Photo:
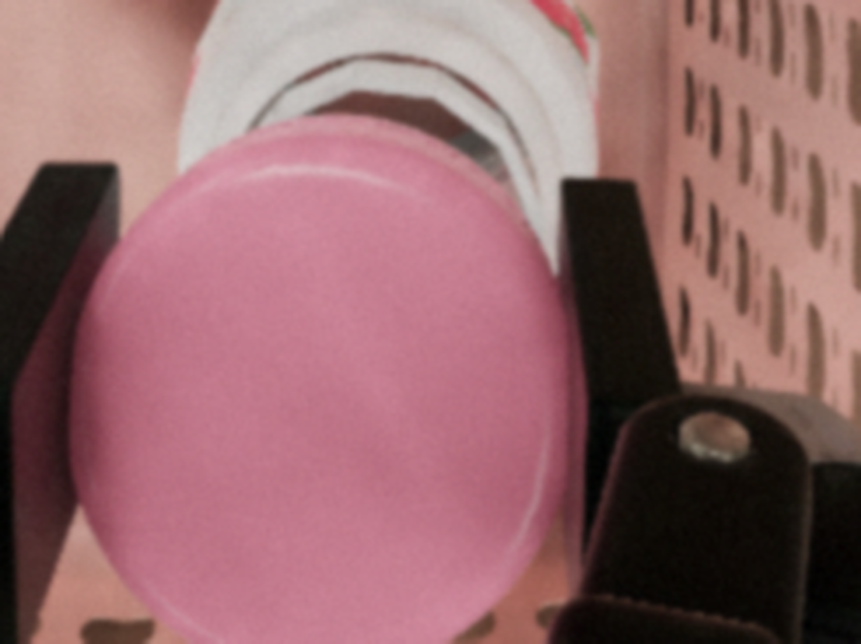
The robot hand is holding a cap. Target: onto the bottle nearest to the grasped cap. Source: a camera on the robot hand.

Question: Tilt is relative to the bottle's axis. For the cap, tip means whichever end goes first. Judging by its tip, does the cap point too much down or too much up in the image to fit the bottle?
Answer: down
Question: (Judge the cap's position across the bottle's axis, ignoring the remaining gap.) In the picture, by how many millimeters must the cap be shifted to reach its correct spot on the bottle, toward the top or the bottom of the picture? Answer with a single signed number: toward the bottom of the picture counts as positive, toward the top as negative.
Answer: -1.6 mm
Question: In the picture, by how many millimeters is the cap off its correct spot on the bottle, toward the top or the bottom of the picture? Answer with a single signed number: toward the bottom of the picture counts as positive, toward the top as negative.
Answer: +1.6 mm
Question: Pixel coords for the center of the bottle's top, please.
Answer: [378, 246]
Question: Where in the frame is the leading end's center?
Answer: [332, 358]
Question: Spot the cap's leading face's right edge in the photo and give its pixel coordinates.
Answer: [569, 358]
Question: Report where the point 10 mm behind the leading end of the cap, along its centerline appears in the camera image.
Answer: [325, 387]
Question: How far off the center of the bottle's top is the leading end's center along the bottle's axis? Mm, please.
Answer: Unclear when looking along the axis: roughly 16 to 36 mm. A side view would help.
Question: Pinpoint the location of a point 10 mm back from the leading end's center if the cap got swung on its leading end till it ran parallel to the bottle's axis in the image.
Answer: [324, 397]
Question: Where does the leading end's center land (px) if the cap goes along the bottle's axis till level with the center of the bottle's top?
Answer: [352, 262]
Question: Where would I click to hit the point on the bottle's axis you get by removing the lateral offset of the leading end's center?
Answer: [364, 339]
